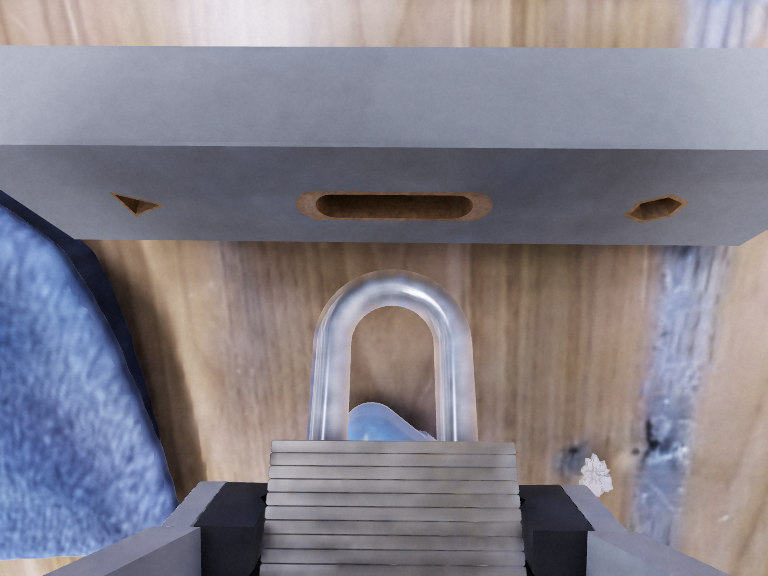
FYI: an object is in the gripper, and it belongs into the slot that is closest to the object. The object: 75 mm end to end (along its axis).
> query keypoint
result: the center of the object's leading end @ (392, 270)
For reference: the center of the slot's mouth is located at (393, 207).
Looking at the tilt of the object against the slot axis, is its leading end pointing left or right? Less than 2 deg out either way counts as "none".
none

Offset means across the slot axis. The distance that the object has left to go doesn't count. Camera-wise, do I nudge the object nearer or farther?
nearer

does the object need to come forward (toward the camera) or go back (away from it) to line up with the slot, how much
forward, 3 mm

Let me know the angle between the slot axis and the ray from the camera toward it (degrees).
60.1

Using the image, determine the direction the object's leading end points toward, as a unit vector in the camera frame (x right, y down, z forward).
[0.01, -0.94, 0.35]

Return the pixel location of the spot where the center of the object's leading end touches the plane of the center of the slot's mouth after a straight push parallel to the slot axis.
(393, 213)
